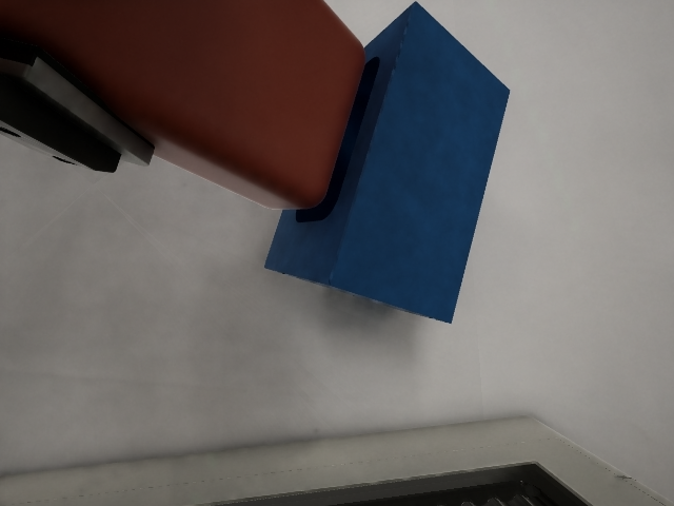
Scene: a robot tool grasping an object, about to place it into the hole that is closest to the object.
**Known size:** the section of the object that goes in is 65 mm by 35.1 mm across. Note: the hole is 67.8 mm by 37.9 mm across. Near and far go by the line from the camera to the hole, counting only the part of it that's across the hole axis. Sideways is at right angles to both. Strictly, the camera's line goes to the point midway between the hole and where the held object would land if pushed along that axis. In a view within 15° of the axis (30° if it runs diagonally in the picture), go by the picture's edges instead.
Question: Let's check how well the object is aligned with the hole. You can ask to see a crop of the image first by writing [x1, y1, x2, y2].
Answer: [110, 0, 450, 340]
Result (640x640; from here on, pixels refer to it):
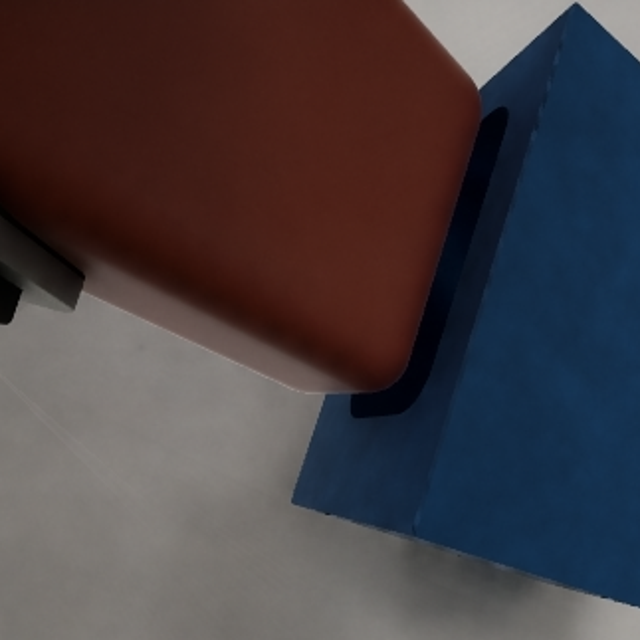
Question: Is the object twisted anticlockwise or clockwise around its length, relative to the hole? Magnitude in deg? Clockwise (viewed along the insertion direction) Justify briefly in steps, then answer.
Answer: Across its leading end, its midline runs from (361, 390) to (440, 134)
Matched to the hole, that would run from (359, 390) to (443, 133)
So it's rolled about 1° anticlockwise
Answer: anticlockwise, 1°
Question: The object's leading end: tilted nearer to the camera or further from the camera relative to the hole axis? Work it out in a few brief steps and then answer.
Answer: If it were straight, the object would be seen about 72° from end-on
It's seen about 60° from end-on
Its rear end leans 72 - 60 = 12° nearer to the camera, so its leading end points further from the camera
Answer: further
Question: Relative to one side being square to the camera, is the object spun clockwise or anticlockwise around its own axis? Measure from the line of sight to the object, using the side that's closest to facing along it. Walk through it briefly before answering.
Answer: Across its leading end, its midline runs from (361, 390) to (440, 134)
Square to the camera, that would run from (326, 373) to (487, 128)
So it's rolled about 30° anticlockwise
Answer: anticlockwise
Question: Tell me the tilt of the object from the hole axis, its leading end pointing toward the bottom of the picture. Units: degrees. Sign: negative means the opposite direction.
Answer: 6
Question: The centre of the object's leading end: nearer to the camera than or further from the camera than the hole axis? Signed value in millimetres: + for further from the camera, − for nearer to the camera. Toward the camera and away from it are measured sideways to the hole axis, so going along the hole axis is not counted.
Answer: -5.1
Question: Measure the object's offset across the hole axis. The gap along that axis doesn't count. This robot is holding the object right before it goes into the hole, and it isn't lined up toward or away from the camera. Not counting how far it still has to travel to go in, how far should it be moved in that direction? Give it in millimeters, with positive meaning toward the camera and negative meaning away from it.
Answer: -5.1 mm
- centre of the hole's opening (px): (422, 270)
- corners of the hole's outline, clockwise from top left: (425, 166), (517, 89), (418, 412), (342, 420)
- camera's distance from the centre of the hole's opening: 14.1 cm
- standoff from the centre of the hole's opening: 6.9 mm
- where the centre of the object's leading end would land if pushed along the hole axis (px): (429, 273)
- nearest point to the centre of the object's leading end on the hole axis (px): (395, 255)
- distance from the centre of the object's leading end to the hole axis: 5.1 mm
